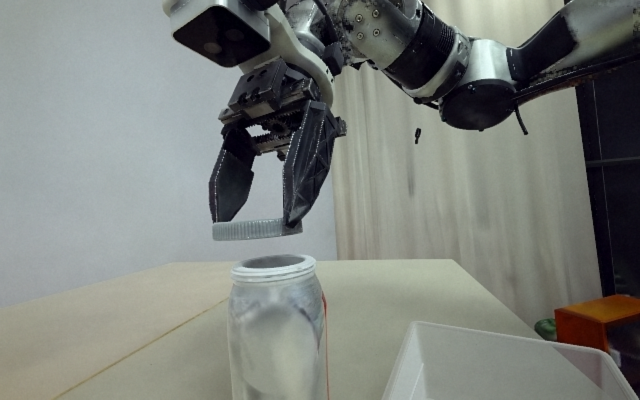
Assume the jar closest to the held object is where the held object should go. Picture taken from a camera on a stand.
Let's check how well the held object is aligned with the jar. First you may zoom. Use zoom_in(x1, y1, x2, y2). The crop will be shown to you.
zoom_in(200, 180, 360, 340)
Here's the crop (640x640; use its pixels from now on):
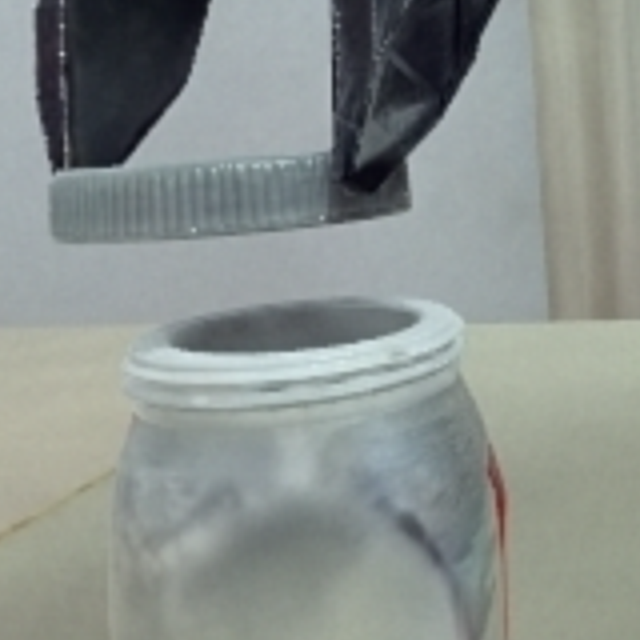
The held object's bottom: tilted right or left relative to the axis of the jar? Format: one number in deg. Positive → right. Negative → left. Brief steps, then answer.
Bottom at (238, 223)
10 mm back along its center line: (233, 155)
If it were straight, that would be at (234, 155)
The difference has a component of 0.4 px left
At about 7.03 px/mm, that's 0.4 / 7.03 = 0.1 mm
Its top leans asin(0.1 / 10) = 1° that way, so its bottom points right
Answer: +1
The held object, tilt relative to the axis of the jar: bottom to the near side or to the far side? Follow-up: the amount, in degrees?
near side, 1 degree
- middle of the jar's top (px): (298, 324)
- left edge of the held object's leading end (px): (53, 240)
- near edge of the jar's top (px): (305, 357)
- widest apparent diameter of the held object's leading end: 362 px
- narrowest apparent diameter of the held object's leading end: 20 px
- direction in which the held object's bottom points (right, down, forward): [0.08, 1.00, -0.06]
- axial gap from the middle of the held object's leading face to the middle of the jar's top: 13.3 mm
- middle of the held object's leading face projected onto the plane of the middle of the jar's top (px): (243, 315)
